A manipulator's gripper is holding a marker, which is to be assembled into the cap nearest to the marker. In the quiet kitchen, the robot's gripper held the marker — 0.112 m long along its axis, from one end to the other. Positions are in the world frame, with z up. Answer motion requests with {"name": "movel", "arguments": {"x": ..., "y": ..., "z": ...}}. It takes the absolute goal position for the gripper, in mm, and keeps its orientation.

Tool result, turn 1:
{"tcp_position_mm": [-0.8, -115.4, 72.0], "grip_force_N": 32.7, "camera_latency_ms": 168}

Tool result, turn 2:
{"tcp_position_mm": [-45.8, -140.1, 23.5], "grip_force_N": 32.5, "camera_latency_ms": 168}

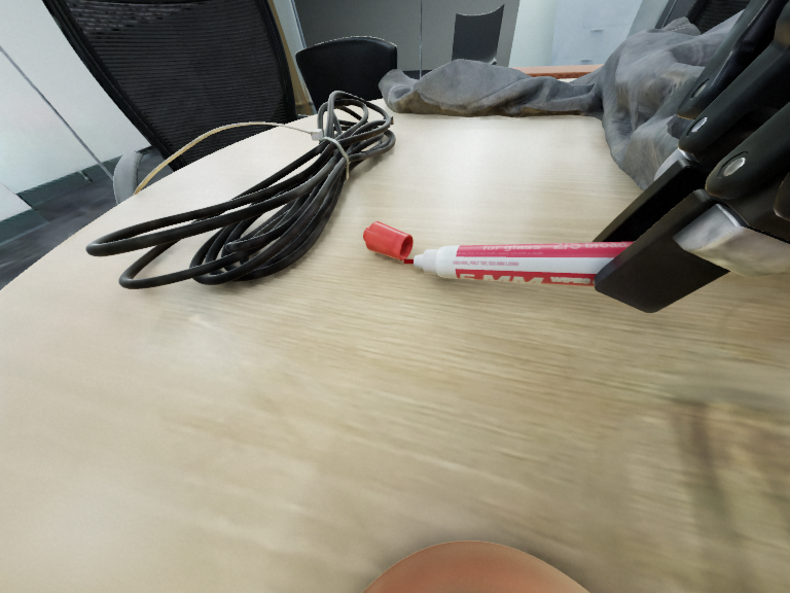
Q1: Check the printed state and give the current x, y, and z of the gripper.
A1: [-45.8, -140.1, 23.5]
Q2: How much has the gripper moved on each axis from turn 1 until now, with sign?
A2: [-45.0, -24.7, -48.5]
